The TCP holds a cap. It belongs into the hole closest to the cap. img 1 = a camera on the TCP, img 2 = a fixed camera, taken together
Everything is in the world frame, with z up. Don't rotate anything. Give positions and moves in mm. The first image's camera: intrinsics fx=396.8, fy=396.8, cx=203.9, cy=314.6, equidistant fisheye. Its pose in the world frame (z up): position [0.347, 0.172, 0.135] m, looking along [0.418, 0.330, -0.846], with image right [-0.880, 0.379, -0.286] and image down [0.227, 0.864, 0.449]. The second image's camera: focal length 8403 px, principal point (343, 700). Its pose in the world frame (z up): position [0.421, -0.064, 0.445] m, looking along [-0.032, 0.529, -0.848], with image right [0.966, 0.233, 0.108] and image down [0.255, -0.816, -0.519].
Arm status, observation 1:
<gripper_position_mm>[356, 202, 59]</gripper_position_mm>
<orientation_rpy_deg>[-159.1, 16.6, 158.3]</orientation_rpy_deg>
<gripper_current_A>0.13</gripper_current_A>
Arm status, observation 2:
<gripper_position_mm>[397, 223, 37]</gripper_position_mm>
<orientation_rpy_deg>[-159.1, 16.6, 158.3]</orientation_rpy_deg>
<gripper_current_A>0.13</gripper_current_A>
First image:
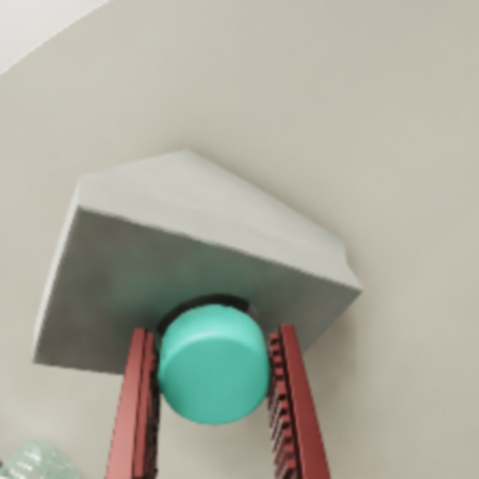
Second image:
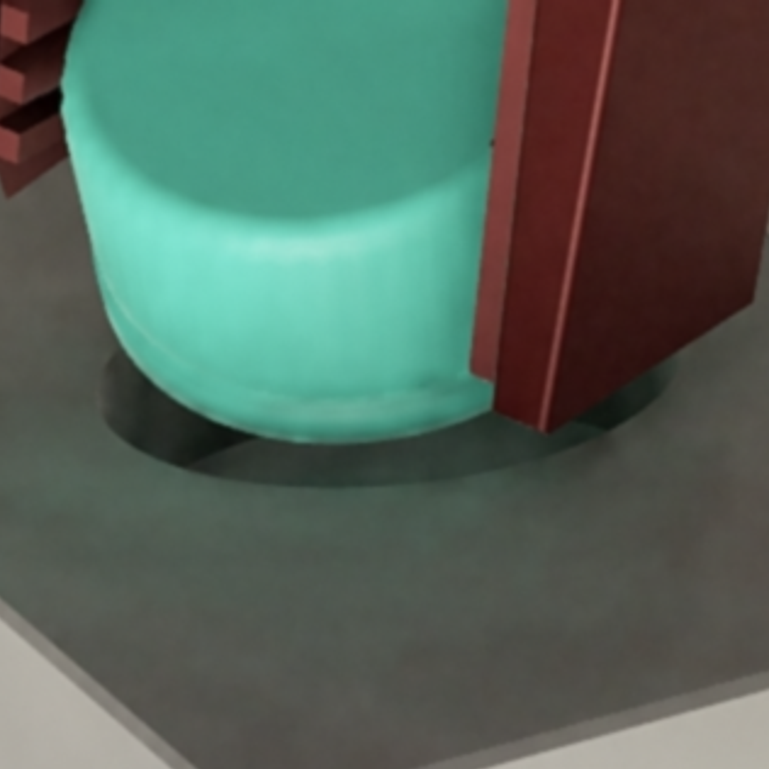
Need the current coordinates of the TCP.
[397, 223, 37]
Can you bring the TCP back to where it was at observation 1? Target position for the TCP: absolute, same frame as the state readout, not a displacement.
[356, 202, 59]
